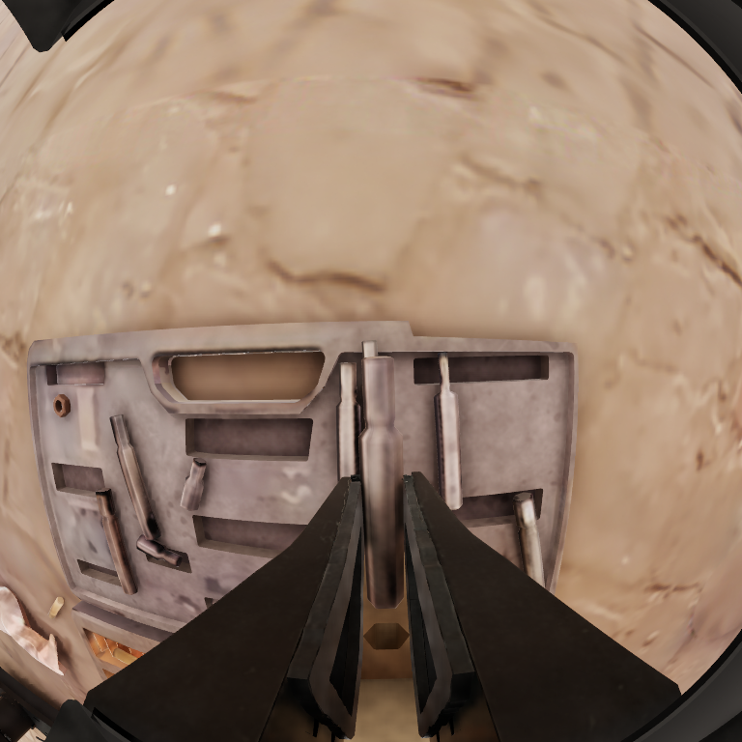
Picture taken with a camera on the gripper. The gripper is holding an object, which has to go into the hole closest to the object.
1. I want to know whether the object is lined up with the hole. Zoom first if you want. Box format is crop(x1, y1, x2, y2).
crop(300, 470, 550, 720)
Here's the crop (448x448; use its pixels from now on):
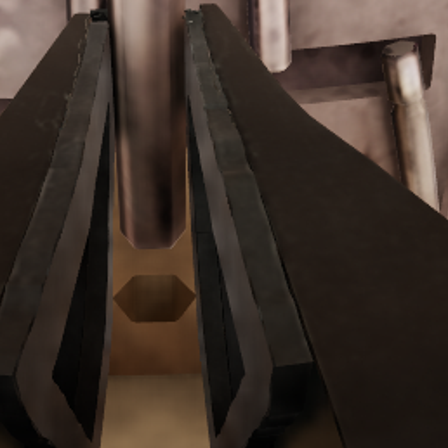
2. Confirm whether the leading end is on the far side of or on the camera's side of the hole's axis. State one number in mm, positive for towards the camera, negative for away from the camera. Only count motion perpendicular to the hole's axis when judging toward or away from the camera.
0.3
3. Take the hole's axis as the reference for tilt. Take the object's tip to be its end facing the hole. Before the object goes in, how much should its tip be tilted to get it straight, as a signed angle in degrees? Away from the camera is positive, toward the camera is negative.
-4°
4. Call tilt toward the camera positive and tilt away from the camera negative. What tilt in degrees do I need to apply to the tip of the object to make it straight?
+4°
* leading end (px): (153, 233)
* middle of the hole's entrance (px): (154, 297)
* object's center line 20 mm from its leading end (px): (150, 143)
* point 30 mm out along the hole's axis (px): (151, 169)
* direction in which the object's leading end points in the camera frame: [0.04, 0.99, 0.10]
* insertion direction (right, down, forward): [0.04, 1.00, 0.03]
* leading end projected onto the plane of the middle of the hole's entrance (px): (155, 298)
